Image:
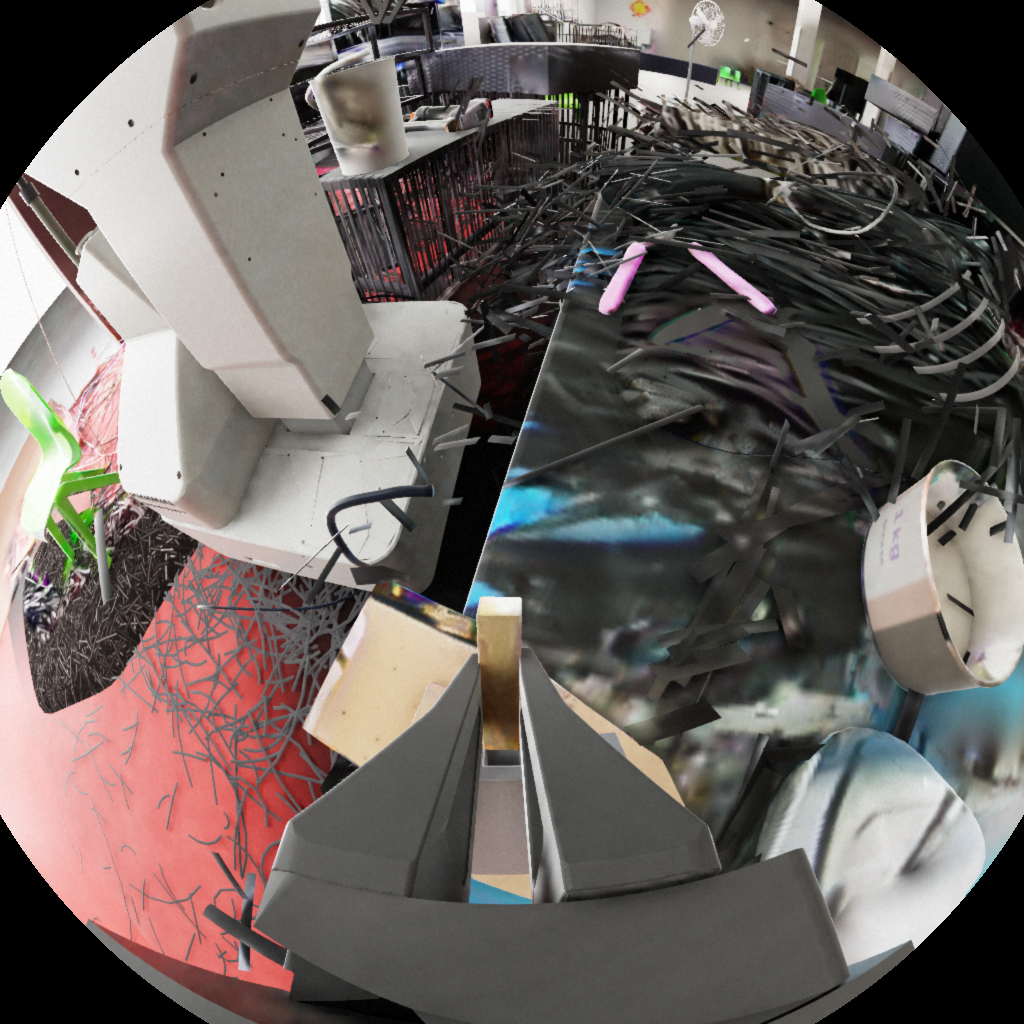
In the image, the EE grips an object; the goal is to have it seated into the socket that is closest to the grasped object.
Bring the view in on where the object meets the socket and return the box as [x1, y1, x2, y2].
[380, 610, 600, 830]
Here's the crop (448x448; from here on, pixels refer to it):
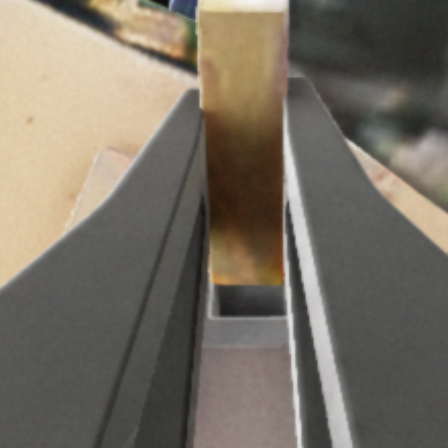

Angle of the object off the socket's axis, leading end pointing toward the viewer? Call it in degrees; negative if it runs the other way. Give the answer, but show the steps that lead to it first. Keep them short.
Leading end at [248, 263]
30 mm back along its center line: [245, 108]
If it were straight, that would be at [244, 87]
The difference has a component of 16.9 px toward the viewer
At about 2.78 px/mm, that's 16.9 / 2.78 = 6.1 mm
Its back end leans asin(6.1 / 30) = 12° that way, so its leading end points away from the viewer
Answer: -12

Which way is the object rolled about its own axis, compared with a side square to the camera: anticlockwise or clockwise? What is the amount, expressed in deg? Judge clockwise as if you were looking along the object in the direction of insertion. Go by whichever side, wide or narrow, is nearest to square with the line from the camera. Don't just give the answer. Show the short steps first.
Across its leading end, its midline runs from [212, 262] to [284, 264]
Square to the camera, that would run from [212, 263] to [284, 262]
So it's rolled about 3° clockwise
Answer: 3° clockwise

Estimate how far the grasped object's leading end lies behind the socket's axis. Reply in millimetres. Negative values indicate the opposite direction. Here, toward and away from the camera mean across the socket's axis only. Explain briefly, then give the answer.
Leading end at [248, 263], socket at [250, 297]
Gap along the axis ≈ 7.9 mm
Pushed straight in, it lands at [249, 303]
Its miss has a component of 5.9 px toward the viewer
Scale that way ≈ 3.6 px/mm
Offset = 5.9 / 3.6 = 1.6 mm
Answer: -1.6
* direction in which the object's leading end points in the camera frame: [0.00, 0.97, 0.24]
